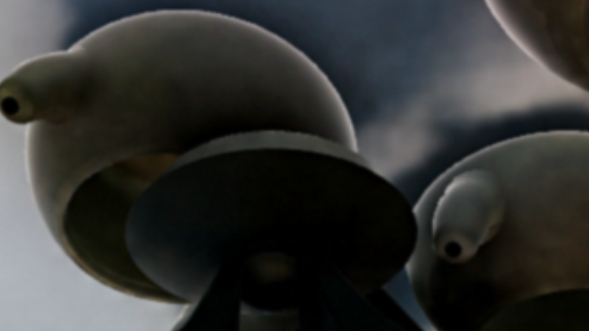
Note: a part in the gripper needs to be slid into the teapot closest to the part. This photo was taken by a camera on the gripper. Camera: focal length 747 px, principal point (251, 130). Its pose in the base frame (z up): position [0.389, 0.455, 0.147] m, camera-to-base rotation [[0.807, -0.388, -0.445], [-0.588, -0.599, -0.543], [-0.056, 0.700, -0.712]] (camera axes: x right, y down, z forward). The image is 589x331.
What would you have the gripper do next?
Swing the part's tail end 3° left and 3° closer to the camera, pivoting on its leading end. Shift the part 18.9 mm left and 16.6 mm farther from the camera. Then guide it straight in.

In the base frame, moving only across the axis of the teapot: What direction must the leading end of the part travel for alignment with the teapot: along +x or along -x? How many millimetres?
-x, 25.2 mm

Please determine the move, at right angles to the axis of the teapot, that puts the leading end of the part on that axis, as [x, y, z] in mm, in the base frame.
[-25.2, 0.0, 0.0]

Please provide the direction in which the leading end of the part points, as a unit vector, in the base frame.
[-0.01, 0.07, -1.00]
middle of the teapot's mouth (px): (180, 235)
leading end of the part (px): (270, 210)
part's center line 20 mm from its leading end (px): (271, 295)
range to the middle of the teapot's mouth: 17.2 cm
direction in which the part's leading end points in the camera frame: [0.01, -0.74, 0.68]
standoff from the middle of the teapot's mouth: 3.7 mm
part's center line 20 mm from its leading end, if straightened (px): (266, 292)
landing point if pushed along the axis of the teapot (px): (271, 196)
